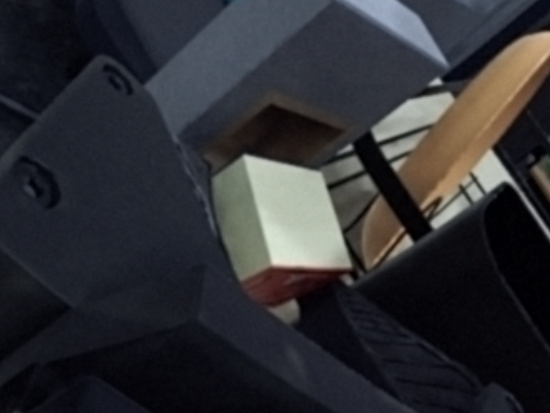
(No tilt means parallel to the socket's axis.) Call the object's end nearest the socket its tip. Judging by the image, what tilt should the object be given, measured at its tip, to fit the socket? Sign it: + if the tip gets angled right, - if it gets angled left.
-3°
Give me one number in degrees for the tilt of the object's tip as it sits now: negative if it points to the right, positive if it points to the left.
-3°
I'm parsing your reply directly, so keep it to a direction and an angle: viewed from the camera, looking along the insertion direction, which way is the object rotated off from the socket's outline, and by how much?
counterclockwise 3°
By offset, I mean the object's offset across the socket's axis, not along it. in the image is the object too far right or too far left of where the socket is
too far left
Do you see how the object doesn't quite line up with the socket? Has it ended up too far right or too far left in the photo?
It's ended up too far left.
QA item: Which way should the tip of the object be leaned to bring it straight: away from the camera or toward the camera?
The tip should be leaned 2° away from the camera.
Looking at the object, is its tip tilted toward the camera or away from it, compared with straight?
toward
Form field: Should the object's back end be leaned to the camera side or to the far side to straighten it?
The back end should be leaned 2° to the camera side.
